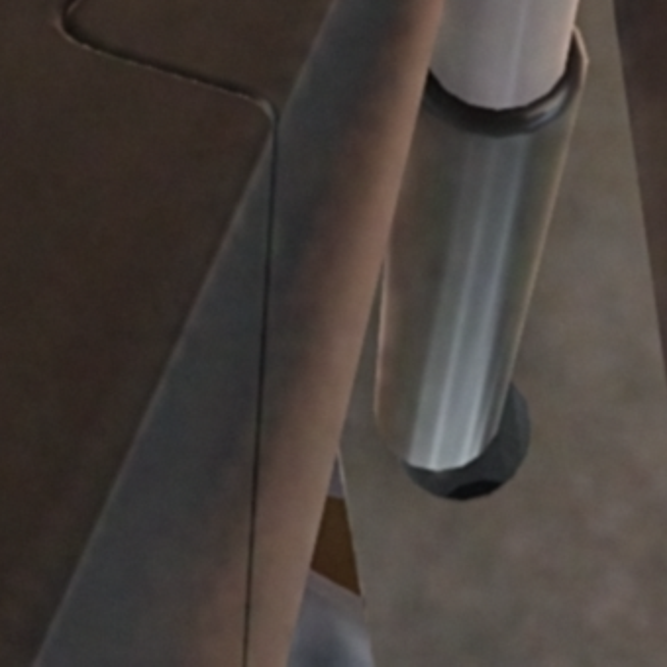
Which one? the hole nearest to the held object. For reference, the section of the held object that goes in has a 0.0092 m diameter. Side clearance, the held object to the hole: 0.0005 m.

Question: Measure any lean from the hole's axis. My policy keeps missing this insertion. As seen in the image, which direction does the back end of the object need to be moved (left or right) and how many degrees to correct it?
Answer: Left, 9.3 degrees
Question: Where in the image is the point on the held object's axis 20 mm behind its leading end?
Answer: [460, 269]
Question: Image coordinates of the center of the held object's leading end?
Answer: [436, 419]
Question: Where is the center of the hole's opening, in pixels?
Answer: [463, 430]
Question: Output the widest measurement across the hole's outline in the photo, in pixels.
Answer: 142
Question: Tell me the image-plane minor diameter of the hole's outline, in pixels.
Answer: 132
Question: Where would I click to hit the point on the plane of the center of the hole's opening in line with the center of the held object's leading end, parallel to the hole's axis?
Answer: [456, 514]
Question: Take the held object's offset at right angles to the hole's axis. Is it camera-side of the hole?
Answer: Yes.
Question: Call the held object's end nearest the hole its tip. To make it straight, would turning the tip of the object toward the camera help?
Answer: No
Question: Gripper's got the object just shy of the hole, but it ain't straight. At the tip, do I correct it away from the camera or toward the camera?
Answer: Away
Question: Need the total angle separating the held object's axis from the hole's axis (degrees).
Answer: 10.2
